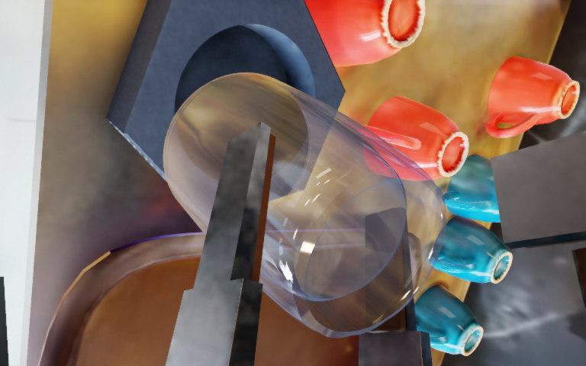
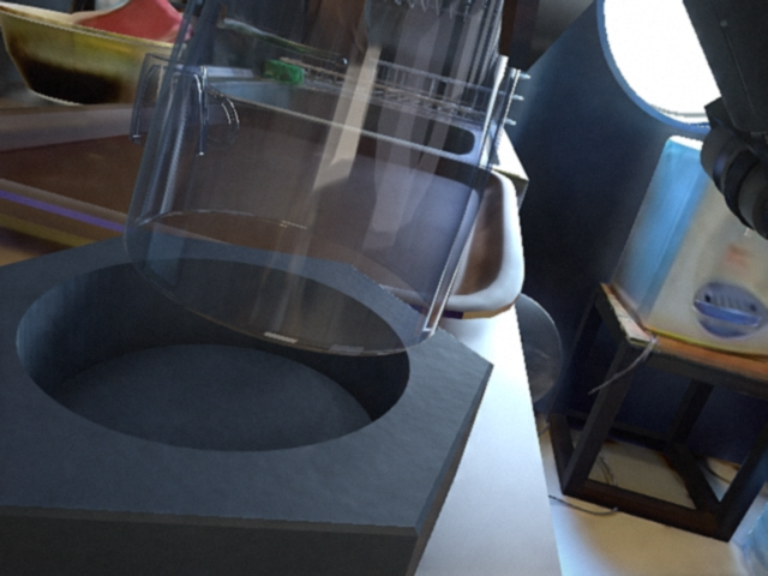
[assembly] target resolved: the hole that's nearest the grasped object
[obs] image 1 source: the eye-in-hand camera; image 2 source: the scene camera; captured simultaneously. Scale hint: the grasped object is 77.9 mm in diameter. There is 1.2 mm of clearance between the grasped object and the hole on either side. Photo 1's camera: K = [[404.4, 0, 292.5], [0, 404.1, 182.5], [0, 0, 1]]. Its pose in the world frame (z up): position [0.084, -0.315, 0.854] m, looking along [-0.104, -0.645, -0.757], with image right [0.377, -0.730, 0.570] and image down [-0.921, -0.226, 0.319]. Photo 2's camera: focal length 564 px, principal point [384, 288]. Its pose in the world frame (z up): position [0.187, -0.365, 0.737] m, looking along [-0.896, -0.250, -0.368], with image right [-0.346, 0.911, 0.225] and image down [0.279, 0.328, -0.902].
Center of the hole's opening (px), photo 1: [252, 109]
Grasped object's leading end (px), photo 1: [242, 152]
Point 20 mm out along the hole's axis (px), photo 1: [273, 117]
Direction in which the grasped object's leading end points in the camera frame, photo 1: [-0.48, -0.36, 0.80]
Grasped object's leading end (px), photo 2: [290, 273]
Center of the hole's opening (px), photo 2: [233, 329]
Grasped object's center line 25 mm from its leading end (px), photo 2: [319, 178]
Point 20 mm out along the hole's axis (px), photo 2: [245, 245]
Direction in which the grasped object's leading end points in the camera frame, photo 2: [-0.33, 0.89, 0.33]
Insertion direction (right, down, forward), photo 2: [-0.22, 0.90, 0.37]
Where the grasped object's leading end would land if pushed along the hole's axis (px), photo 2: [285, 301]
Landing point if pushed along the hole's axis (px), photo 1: [235, 148]
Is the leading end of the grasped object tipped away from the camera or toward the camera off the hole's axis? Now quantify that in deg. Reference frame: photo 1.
Away, 5°
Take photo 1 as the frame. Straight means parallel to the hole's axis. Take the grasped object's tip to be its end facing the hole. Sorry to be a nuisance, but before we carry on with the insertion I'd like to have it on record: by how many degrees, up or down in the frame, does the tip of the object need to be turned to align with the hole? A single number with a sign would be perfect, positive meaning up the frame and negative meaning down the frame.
-4°
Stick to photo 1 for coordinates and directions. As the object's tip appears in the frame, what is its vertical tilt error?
Tip tilted up
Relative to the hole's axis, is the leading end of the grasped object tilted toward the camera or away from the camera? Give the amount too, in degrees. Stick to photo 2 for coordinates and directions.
Toward, 1°
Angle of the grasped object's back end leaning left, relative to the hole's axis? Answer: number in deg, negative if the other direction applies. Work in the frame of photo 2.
-6
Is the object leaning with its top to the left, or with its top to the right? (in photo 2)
Top to the right
